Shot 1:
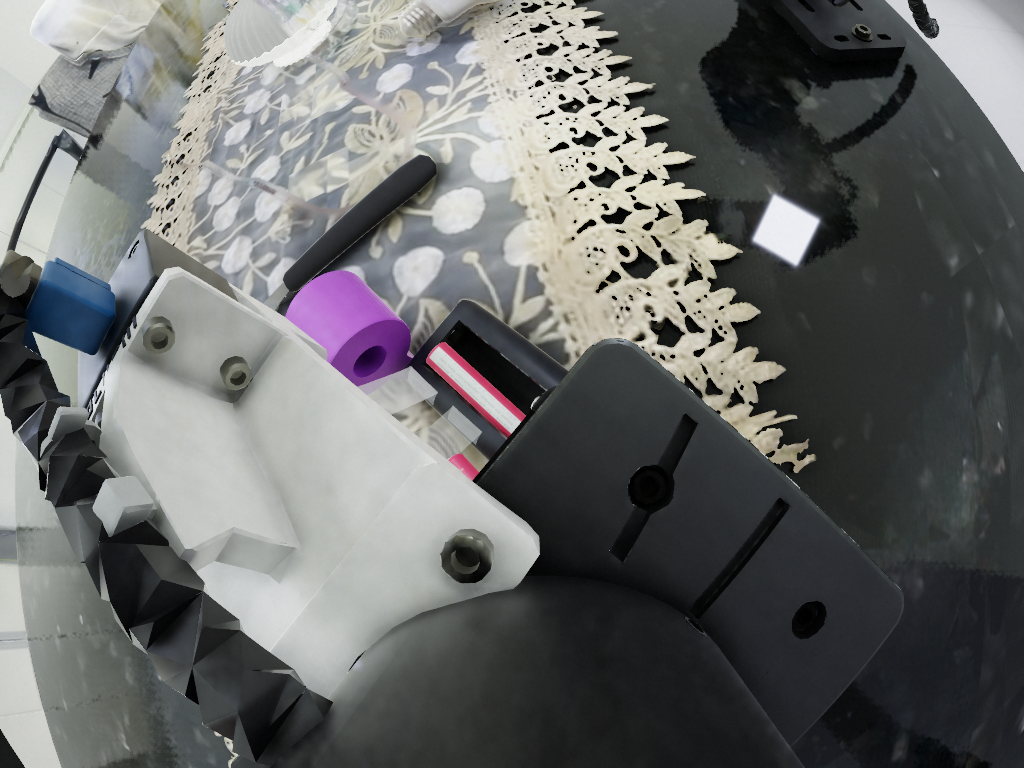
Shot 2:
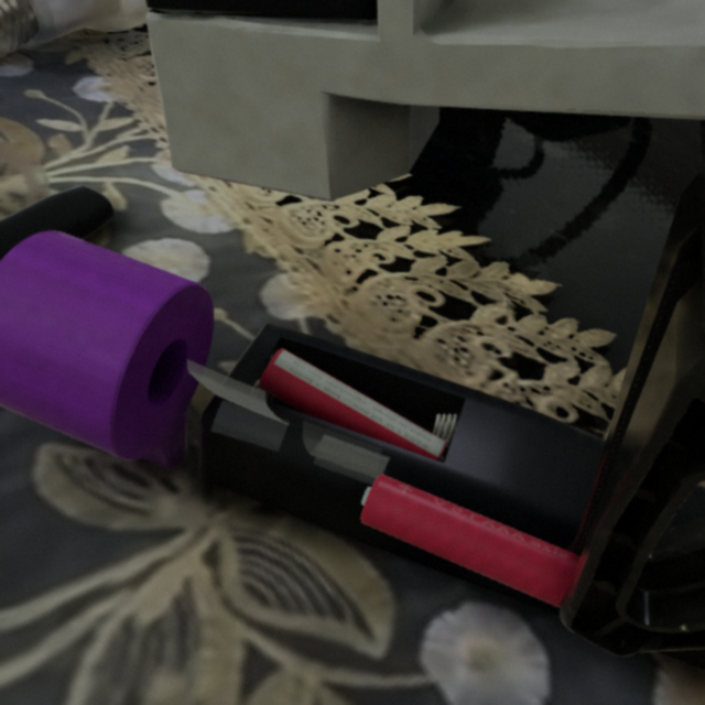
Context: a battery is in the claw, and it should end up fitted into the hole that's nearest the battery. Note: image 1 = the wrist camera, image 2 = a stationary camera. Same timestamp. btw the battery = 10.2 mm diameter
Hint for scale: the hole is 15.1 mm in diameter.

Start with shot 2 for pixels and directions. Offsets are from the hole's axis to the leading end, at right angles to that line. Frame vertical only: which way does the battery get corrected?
Toward the top
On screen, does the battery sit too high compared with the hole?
No
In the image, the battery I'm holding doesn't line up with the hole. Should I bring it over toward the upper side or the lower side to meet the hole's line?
upper
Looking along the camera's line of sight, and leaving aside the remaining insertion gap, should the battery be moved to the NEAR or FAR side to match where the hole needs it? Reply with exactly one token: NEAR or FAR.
NEAR
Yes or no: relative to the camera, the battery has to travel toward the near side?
Yes
